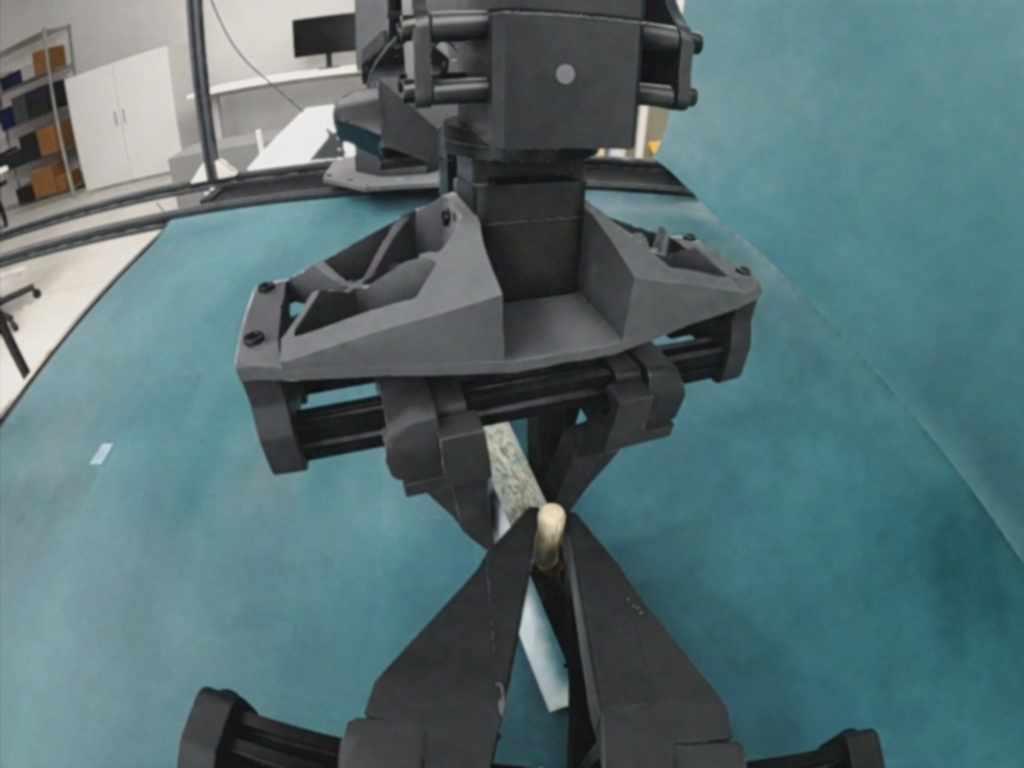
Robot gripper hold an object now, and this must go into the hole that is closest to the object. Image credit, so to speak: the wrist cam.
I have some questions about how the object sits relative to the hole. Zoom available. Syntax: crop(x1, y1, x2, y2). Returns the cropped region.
crop(480, 490, 600, 610)
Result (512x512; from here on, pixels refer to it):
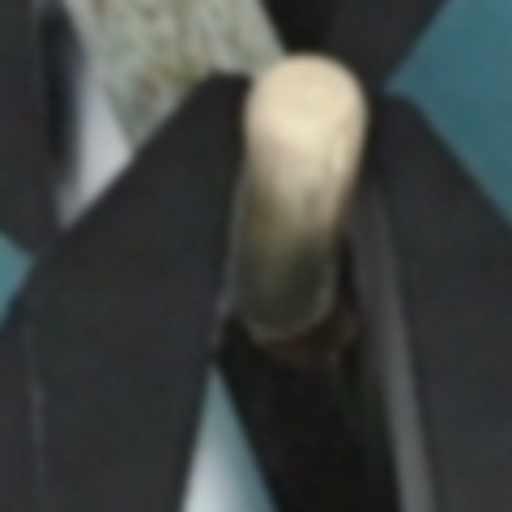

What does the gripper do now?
Tilt the object's top 5.6° to the near side, pivoting on its bottom. Move the object 2.4 mm right. Then push it straight in.
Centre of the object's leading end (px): (275, 305)
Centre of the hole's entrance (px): (305, 321)
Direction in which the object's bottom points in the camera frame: [-0.05, 0.83, 0.55]
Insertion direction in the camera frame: [-0.04, 0.78, 0.63]
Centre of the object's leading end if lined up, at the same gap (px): (306, 311)
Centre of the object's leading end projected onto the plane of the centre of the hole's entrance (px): (273, 315)
